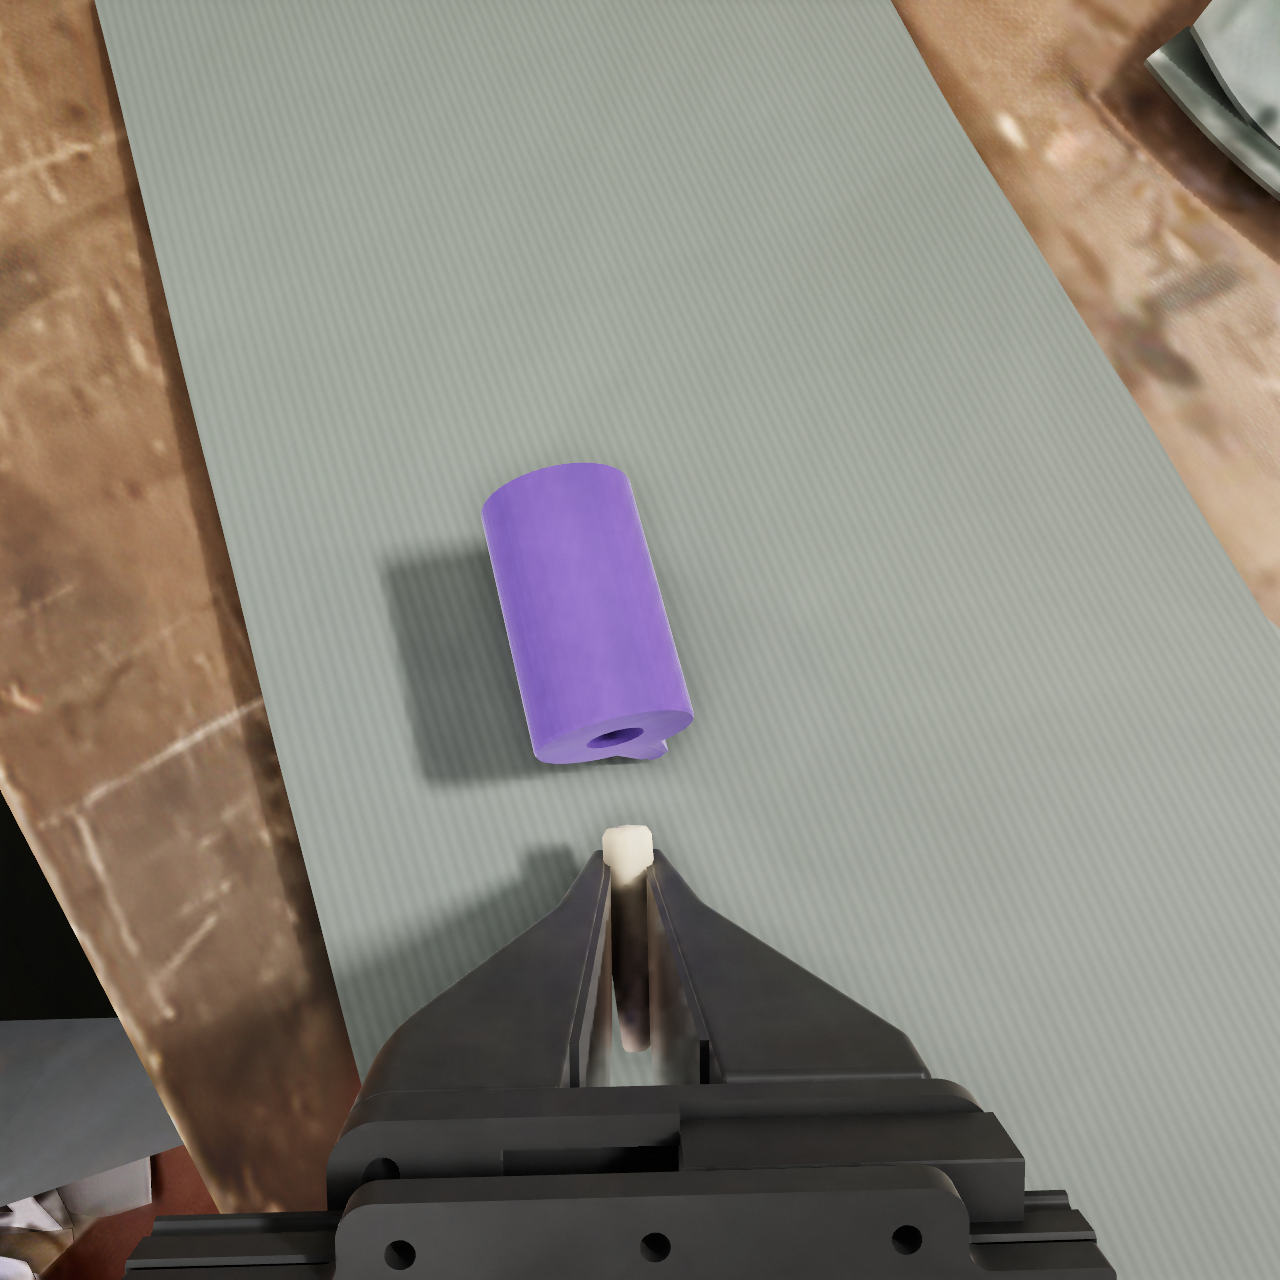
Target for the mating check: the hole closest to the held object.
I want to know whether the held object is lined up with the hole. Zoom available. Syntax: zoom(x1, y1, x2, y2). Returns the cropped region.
zoom(420, 600, 870, 1050)
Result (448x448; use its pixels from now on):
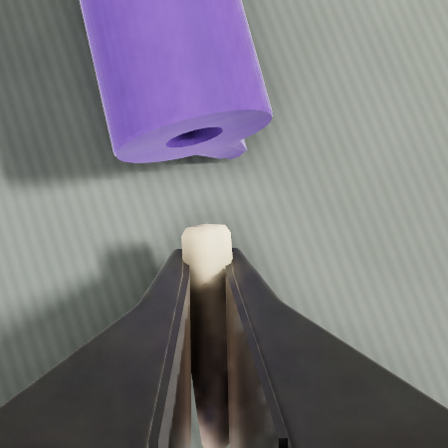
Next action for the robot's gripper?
Swing the held object's rear end 10 degrees to the right and 6 degrees toward the viewer, pivoting on its leading end. Shift the held object 0.17 cm to the right and 0.60 cm toward the viewer. Then push it straight in.
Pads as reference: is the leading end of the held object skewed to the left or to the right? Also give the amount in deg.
3 degrees left
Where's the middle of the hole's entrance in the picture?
x=194, y=137
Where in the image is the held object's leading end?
x=205, y=223
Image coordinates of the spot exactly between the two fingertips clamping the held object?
x=209, y=283
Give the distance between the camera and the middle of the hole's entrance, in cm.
17.2 cm
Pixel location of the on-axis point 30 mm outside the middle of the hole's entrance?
x=240, y=320
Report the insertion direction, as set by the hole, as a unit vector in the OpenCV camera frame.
[-0.24, -0.92, 0.31]
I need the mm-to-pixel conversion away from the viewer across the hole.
1.4
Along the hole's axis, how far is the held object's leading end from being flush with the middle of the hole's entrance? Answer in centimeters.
1.32 cm
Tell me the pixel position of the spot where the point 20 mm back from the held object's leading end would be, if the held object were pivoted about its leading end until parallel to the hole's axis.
x=235, y=345
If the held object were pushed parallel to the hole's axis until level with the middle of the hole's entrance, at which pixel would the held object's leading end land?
x=186, y=147
